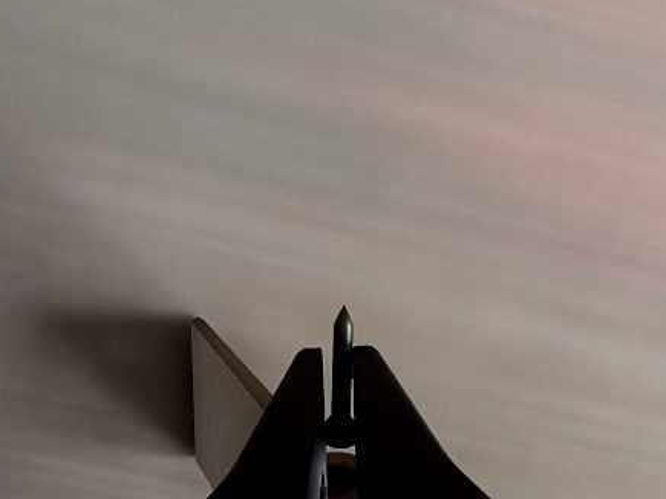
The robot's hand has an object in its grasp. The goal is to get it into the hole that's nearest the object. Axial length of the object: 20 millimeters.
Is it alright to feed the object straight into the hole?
Not yet. Move the object 1.9 mm away from the viewer. Then guide it straight in.
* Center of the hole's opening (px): (336, 479)
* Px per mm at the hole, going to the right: 6.9
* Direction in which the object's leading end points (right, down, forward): [-0.03, 0.97, 0.23]
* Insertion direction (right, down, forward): [-0.02, 0.97, 0.25]
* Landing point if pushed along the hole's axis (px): (339, 489)
